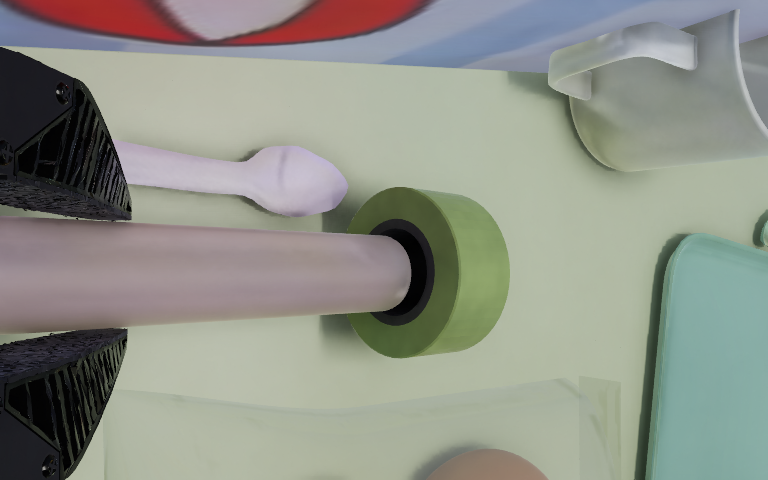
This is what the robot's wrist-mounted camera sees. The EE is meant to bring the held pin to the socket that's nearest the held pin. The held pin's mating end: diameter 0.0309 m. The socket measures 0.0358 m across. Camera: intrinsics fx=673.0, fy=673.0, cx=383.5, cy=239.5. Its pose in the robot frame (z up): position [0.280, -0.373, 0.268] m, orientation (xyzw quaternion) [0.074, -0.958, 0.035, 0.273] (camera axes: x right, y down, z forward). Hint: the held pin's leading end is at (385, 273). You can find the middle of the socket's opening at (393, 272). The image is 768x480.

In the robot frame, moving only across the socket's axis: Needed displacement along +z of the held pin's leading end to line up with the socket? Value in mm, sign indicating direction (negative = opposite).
3
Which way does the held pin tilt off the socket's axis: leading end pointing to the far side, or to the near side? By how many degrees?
Far side, 1°
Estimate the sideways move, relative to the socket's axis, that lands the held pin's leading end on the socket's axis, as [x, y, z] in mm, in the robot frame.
[-0.6, -0.6, 3.0]
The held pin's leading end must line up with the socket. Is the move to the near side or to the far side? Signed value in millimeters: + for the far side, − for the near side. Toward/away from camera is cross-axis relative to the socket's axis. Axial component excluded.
-3
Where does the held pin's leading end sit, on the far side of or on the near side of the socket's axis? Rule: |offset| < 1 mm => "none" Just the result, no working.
Far side
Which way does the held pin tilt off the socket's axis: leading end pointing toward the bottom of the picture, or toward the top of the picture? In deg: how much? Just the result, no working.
0°
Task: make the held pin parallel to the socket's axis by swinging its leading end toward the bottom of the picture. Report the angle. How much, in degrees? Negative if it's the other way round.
0
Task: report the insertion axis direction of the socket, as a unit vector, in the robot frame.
[-0.97, -0.12, -0.22]
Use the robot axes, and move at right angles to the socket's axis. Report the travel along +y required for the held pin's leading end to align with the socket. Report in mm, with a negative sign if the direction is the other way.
-1
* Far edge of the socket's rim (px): (363, 271)
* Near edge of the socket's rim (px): (427, 272)
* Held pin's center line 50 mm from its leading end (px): (285, 273)
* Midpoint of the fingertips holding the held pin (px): (115, 274)
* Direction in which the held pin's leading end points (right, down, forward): [0.70, 0.03, 0.72]
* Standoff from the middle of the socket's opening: 1 mm
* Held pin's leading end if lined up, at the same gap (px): (391, 272)
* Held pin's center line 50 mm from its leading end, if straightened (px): (283, 272)
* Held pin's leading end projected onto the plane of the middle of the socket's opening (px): (388, 273)
